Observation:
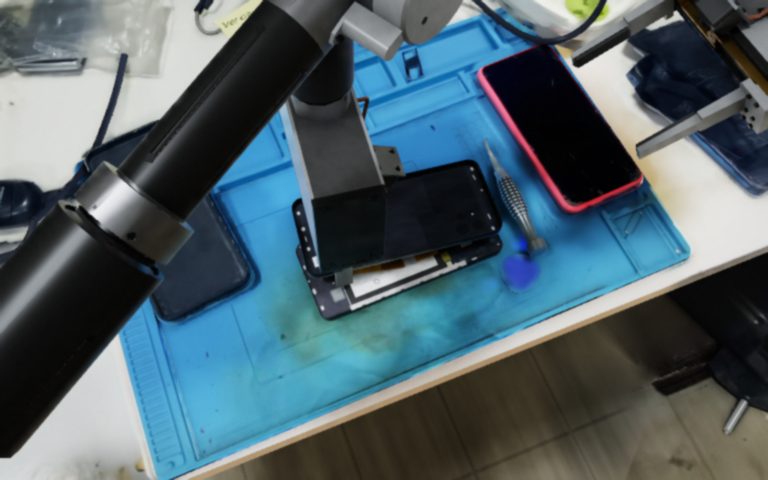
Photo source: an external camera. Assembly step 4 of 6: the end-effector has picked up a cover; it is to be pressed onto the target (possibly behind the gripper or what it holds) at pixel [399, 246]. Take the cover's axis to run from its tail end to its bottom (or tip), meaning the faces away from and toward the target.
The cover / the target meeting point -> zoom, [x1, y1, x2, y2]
[180, 20, 580, 420]
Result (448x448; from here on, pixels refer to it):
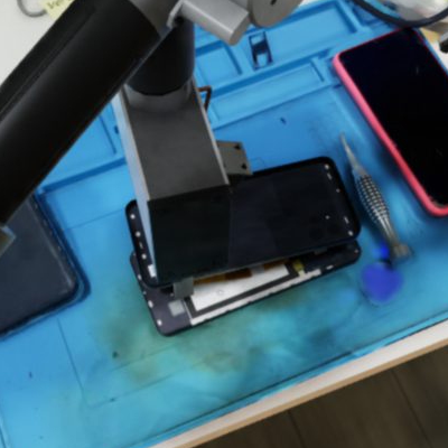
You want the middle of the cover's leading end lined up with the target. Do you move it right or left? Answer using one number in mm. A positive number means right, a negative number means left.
2.1
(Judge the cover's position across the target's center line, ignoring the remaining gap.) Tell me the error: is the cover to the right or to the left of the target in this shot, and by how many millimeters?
To the left, 2.1 millimeters
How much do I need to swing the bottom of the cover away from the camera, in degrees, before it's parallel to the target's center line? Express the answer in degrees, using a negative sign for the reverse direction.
4
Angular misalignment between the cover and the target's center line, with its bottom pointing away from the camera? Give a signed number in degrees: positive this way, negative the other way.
-4
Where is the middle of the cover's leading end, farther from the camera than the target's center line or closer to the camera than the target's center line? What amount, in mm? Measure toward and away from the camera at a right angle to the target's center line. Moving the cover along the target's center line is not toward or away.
Farther, 20.2 mm
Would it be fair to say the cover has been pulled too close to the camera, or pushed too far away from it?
pushed
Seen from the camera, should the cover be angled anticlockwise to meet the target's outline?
Yes
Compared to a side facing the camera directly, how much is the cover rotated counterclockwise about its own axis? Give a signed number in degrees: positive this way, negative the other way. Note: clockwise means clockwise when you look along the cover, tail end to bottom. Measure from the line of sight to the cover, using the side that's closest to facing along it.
16
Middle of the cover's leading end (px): (242, 224)
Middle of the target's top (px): (245, 254)
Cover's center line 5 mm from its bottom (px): (242, 220)
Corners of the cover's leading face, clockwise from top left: (127, 210), (328, 163), (359, 238), (147, 290)
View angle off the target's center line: 25°
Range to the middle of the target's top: 58.9 cm
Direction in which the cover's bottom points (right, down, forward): [0.01, 0.50, 0.87]
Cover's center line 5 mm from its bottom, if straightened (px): (242, 221)
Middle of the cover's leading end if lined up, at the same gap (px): (245, 248)
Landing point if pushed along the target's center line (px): (242, 230)
